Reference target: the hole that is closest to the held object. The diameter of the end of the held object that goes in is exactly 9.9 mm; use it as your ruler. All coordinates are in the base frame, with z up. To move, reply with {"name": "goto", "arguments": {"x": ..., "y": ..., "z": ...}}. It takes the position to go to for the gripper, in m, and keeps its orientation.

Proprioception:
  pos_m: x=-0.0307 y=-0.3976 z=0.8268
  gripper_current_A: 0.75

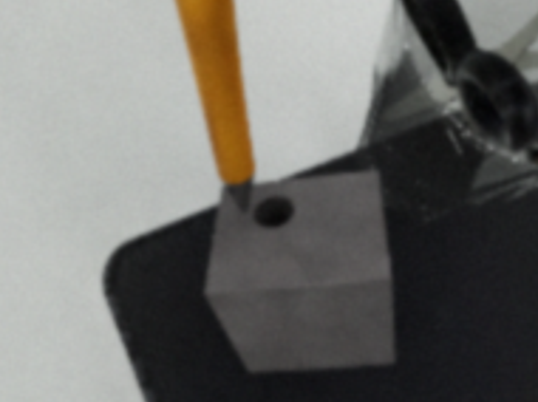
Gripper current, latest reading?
0.75 A
